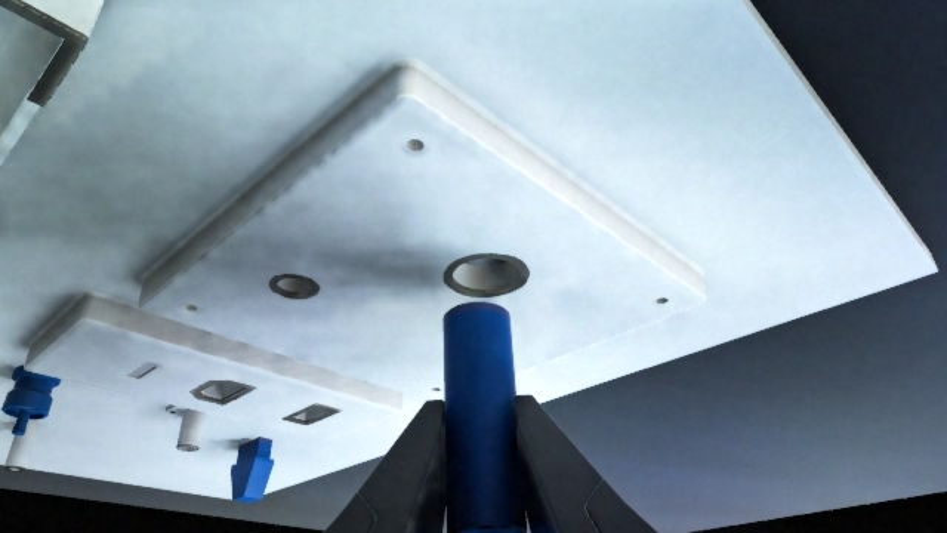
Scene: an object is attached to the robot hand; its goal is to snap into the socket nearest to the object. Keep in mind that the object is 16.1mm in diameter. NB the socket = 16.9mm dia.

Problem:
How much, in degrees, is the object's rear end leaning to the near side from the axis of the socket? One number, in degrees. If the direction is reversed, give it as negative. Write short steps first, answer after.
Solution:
If it were straight, the object would be seen about 63° from end-on
It's seen about 62° from end-on
Its rear end leans 63 - 62 = 1° to the near side, so its leading end points to the far side
Answer: +1
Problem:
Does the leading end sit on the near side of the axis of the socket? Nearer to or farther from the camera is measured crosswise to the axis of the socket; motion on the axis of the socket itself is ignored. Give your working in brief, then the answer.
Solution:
Leading end at [476, 317], socket at [486, 276]
Gap along the axis ≈ 13.0 mm
Pushed straight in, it lands at [475, 270]
Its miss has a component of 6.3 px to the near side
Scale that way ≈ 2.03 px/mm
Offset = 6.3 / 2.03 = 3.1 mm
Answer: Yes
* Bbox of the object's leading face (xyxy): [443, 300, 509, 332]
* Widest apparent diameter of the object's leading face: 67 px
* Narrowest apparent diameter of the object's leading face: 32 px
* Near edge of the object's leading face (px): [475, 300]
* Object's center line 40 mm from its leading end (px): [485, 488]
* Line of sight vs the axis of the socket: 60°
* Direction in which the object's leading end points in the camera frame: [-0.04, -0.84, 0.53]
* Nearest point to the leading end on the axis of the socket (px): [488, 322]
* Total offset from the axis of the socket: 4.2 mm
